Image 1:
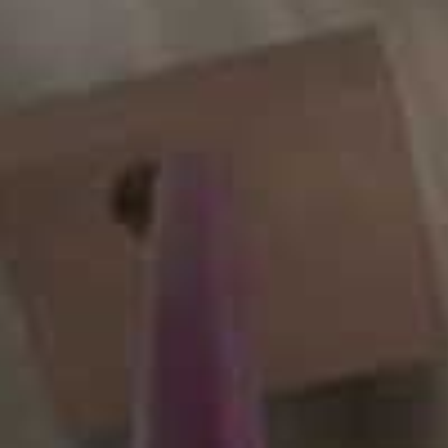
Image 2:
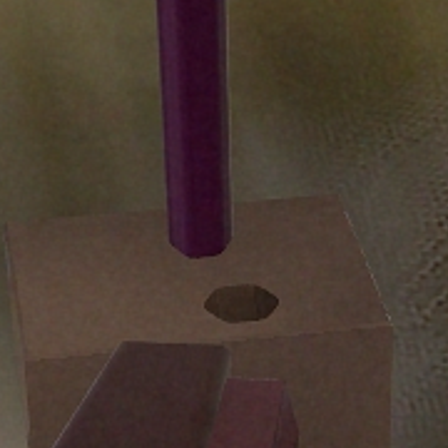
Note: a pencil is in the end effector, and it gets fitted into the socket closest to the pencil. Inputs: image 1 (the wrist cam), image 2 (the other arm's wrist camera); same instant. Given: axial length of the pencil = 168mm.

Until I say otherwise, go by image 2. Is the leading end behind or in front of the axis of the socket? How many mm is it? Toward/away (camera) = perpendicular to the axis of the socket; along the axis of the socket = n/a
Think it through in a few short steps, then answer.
Image 2: leading end at [200, 241], socket at [241, 303]
Image 1: leading end at [193, 181], socket at [153, 200]
Let g be the gap along the axis, d the offset away from image 2's camera, and s the offset to the right in image 2
s ≈ -5.1 mm
In image 2 it looks 8.1 mm out along the axis: 0.86 g + 0.51 d + 0.01 s = 8.1
In image 1 it looks -2.1 mm out along the axis: 0.37 g + 0.92 d + 0.12 s = -2.1
Solving: g = 13.7 mm, d = -7.1 mm
Answer: 7.1 mm in front
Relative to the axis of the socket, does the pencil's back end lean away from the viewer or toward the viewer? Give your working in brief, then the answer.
Leading end at [200, 241]
30 mm back along its center line: [193, 41]
If it were straight, that would be at [194, 23]
The difference has a component of 16.0 px toward the viewer
At about 3.46 px/mm, that's 16.0 / 3.46 = 4.6 mm
Its back end leans asin(4.6 / 30) = 9° that way, so its leading end points away from the viewer
Answer: toward
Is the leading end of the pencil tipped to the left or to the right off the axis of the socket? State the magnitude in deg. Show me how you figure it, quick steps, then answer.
Leading end at [200, 241]
30 mm back along its center line: [193, 41]
If it were straight, that would be at [194, 23]
The difference has a component of 1.2 px to the left
At about 8.37 px/mm, that's 1.2 / 8.37 = 0.1 mm
Its back end leans asin(0.1 / 30) = 0° that way
Answer: 0°
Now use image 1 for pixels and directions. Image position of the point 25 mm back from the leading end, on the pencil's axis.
[194, 236]
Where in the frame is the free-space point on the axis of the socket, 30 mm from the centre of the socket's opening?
[152, 307]
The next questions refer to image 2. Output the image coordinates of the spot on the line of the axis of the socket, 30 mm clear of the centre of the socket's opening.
[237, 100]
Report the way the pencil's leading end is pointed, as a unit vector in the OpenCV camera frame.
[-0.02, 0.72, 0.69]
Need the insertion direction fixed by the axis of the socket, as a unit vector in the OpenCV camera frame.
[-0.01, 0.82, 0.57]
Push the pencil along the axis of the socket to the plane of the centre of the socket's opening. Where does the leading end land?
[203, 331]
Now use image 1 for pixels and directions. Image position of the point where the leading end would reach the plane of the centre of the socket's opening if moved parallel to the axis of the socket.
[191, 139]
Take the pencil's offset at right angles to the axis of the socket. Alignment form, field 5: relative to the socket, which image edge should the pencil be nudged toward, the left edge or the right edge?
Left edge
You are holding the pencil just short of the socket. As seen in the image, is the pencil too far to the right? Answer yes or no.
Yes
